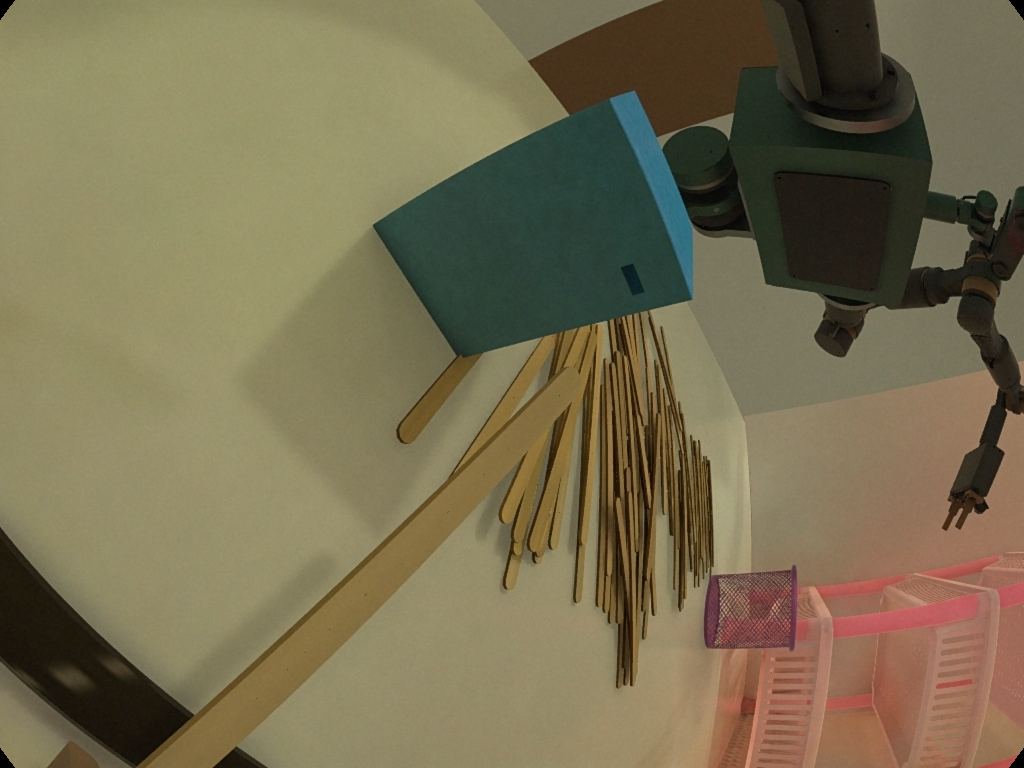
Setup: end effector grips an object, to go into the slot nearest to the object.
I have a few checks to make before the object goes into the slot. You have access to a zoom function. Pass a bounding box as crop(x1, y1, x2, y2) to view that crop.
crop(390, 140, 750, 500)
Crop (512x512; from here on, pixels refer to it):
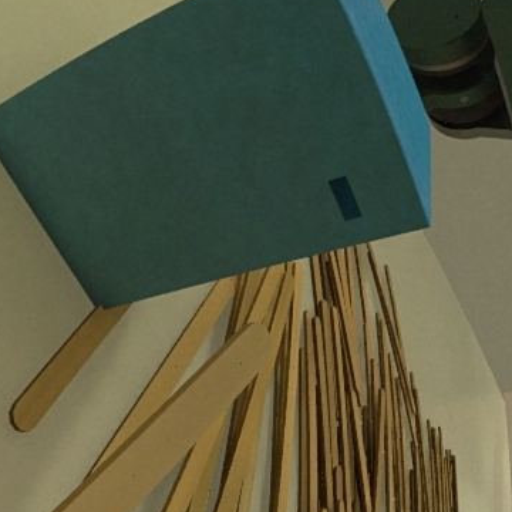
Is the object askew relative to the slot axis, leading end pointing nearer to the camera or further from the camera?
Further
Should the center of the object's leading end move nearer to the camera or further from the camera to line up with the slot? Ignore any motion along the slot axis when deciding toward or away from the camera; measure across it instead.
Nearer
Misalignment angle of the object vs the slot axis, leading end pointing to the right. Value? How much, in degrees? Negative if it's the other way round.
14.2
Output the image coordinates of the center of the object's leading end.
[264, 333]
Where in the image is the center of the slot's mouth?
[345, 198]
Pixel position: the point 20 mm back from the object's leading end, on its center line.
[179, 423]
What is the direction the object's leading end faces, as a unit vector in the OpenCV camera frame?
[0.56, -0.50, 0.66]
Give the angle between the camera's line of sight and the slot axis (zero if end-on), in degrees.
27.2
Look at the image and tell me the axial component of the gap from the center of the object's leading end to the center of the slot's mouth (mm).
27.7
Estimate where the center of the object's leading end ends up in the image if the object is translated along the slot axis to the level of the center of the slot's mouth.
[304, 229]
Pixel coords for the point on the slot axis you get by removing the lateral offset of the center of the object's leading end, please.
[316, 299]
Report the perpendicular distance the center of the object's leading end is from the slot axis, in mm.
9.3
